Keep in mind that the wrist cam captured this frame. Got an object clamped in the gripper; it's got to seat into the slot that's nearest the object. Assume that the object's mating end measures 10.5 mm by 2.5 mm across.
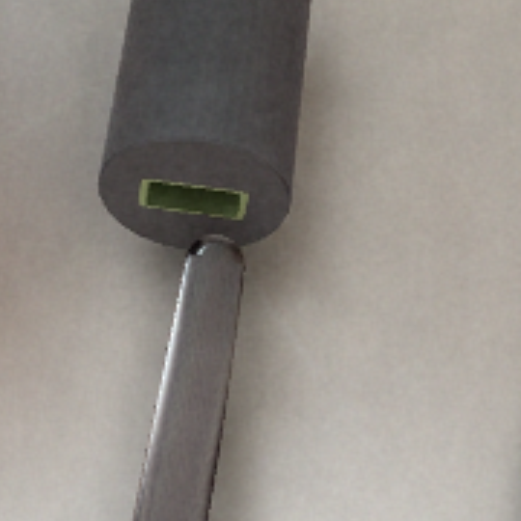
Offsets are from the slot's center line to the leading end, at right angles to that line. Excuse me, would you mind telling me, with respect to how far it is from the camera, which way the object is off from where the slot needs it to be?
Too far from the camera

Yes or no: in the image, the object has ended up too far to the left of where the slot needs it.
No

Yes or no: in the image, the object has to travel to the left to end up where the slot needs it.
Yes

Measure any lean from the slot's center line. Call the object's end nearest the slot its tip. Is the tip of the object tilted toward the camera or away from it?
toward
